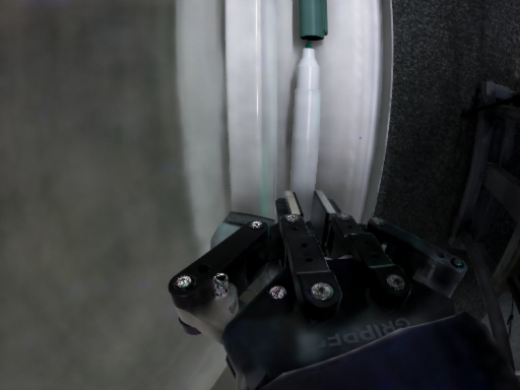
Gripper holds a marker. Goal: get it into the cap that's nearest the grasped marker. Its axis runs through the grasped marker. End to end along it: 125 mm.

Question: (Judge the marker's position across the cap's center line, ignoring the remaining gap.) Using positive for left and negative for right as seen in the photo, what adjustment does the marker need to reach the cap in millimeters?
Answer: -2 mm
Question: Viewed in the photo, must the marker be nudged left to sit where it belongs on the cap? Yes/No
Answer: No
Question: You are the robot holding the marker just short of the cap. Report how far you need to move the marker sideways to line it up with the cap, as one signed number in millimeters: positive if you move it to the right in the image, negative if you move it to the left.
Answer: +2 mm
